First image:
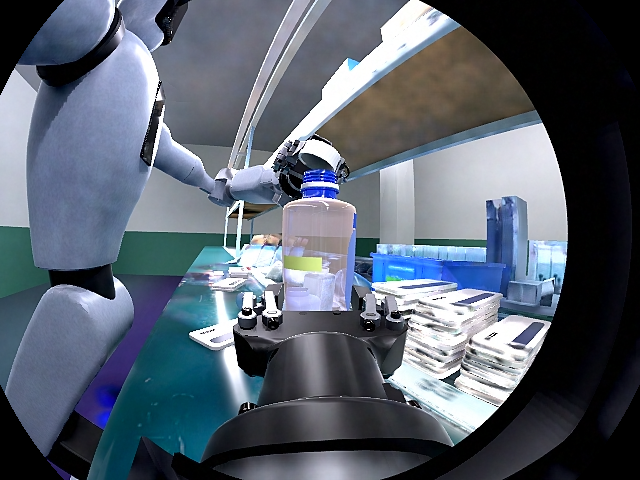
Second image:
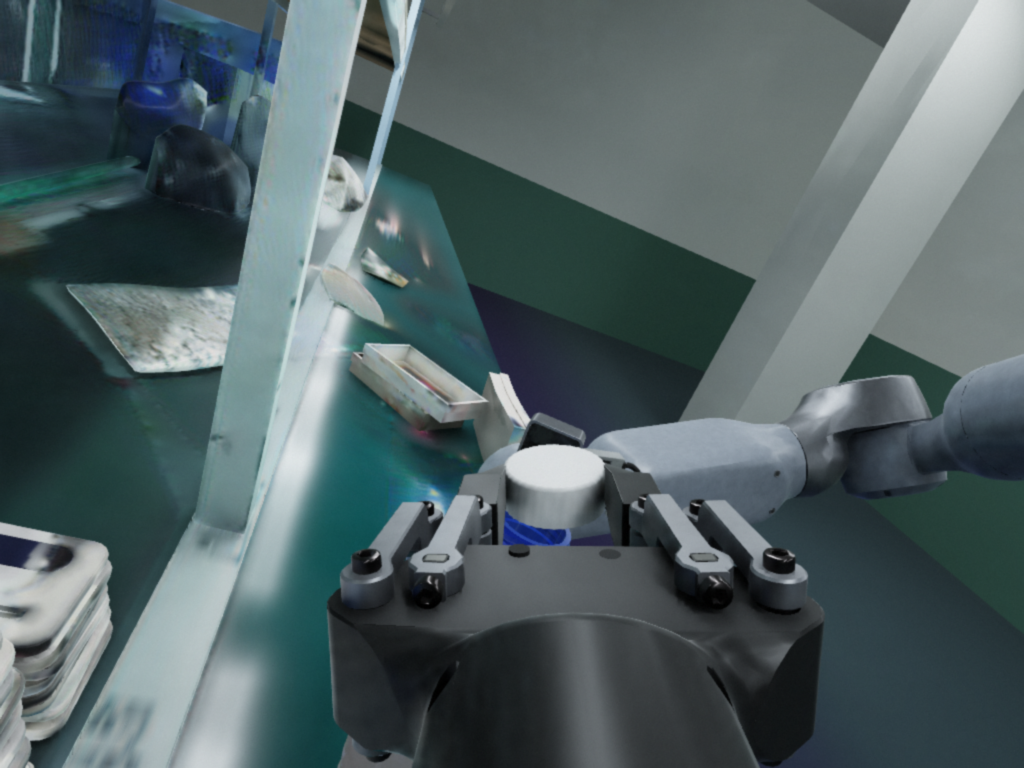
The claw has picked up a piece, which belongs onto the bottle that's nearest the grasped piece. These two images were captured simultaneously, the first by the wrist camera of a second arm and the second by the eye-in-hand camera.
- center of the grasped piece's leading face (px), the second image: (554, 502)
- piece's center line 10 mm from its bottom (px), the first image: (320, 155)
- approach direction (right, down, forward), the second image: [-0.39, 0.87, 0.31]
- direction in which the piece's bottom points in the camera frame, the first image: [-0.42, 0.90, -0.09]
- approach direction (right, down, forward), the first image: [-0.03, 1.00, 0.00]
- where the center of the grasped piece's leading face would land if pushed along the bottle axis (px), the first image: (315, 172)
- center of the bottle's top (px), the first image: (320, 173)

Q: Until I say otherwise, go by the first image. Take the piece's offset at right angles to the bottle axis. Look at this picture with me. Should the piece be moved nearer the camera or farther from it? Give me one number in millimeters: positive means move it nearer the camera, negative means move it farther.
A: -4 mm

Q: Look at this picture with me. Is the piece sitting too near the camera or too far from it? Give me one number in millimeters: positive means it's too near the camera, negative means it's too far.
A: +4 mm
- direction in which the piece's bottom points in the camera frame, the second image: [0.02, 0.95, 0.32]
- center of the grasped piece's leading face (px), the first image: (316, 163)
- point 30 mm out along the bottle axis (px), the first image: (320, 144)
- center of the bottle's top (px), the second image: (533, 520)
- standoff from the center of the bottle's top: 8 mm
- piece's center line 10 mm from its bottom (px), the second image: (554, 477)
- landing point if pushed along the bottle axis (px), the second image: (545, 520)

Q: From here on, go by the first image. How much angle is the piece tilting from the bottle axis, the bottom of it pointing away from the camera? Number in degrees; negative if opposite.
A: -6

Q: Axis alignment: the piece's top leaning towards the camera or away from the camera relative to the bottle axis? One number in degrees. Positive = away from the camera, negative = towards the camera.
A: 6

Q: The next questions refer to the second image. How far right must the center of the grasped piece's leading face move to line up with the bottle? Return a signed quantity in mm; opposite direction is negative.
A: -4

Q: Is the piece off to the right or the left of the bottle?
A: It's off to the right.

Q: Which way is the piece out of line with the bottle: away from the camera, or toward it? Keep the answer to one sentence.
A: It is out of line away from the camera.

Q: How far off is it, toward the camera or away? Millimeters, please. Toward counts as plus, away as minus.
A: -4 mm
